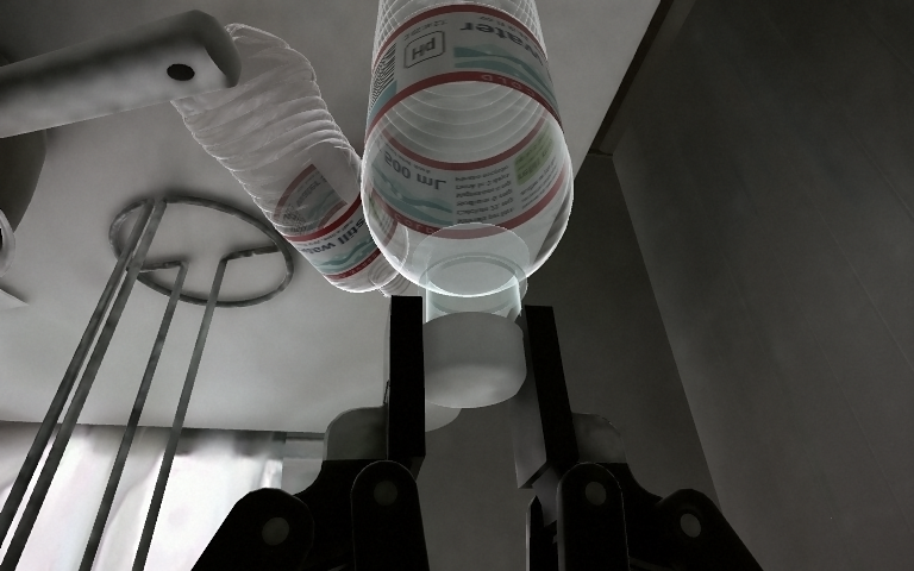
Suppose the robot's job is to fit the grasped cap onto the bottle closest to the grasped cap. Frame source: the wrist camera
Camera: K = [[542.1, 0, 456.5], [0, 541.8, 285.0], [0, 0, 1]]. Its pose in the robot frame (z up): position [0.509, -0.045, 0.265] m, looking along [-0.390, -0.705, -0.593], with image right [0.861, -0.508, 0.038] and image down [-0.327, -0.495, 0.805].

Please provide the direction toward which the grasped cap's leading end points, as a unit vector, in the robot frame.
[-0.01, 0.00, -1.00]

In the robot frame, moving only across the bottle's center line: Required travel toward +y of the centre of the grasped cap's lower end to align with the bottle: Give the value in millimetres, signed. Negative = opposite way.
-1

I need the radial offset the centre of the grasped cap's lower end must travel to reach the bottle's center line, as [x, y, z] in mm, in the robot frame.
[2.1, -0.6, 0.0]

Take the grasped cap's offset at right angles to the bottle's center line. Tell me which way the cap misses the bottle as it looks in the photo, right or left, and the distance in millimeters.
Left, 2 millimeters
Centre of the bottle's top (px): (472, 291)
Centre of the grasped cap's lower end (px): (467, 343)
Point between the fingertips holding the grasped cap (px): (465, 319)
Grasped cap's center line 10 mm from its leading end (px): (469, 380)
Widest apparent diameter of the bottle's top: 110 px
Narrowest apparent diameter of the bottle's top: 64 px
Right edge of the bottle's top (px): (527, 287)
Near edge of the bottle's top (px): (470, 256)
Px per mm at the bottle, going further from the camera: 2.3
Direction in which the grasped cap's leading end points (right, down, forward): [-0.05, -0.80, 0.59]
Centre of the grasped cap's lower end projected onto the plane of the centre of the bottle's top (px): (464, 292)
